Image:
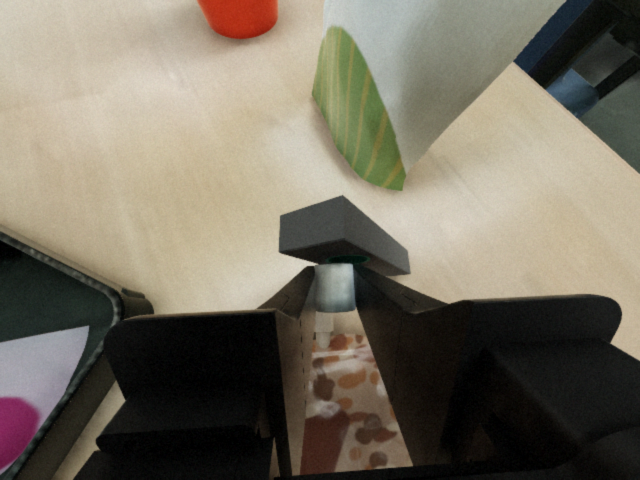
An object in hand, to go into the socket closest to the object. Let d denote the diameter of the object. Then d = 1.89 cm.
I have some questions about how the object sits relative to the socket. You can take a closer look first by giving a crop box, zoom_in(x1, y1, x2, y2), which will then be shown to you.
zoom_in(270, 230, 400, 360)
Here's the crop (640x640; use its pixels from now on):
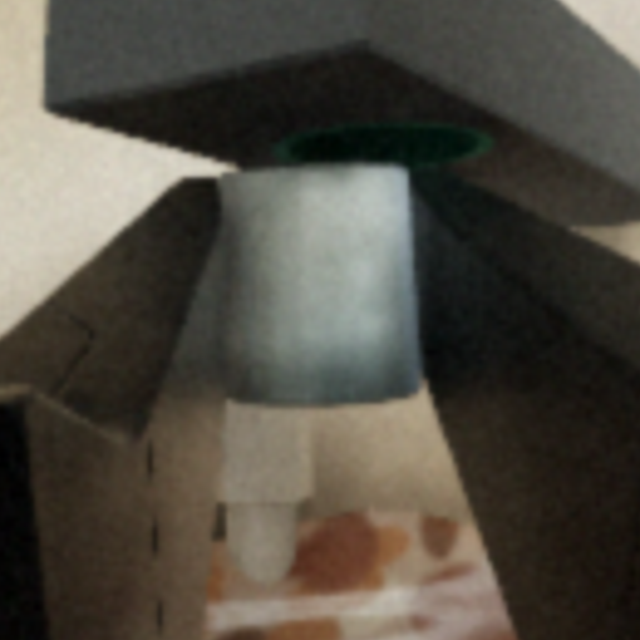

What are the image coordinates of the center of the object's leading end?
(311, 171)

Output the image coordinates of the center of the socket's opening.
(382, 148)

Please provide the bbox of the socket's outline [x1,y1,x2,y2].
[286, 125, 480, 168]

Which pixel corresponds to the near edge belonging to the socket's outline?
(384, 126)

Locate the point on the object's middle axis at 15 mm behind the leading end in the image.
(318, 326)

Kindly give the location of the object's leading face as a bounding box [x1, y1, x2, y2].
[216, 160, 407, 180]

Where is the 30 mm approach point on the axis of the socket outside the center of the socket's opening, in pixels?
(398, 458)

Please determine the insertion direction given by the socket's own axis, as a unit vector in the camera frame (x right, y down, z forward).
[-0.01, -0.95, 0.31]

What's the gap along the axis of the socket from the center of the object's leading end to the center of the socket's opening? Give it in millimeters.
3.0 mm

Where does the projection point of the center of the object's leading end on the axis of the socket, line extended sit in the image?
(383, 177)

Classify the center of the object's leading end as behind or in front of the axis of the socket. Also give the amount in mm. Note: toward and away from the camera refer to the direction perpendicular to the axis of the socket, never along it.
Hard to tell from this view: somewhere between 10.0 mm in front and 0.0 mm. A closer look or another angle would help.

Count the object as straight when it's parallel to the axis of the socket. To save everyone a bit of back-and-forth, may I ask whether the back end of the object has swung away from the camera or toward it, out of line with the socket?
Away

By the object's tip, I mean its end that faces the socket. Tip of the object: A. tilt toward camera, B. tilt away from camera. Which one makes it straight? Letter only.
B
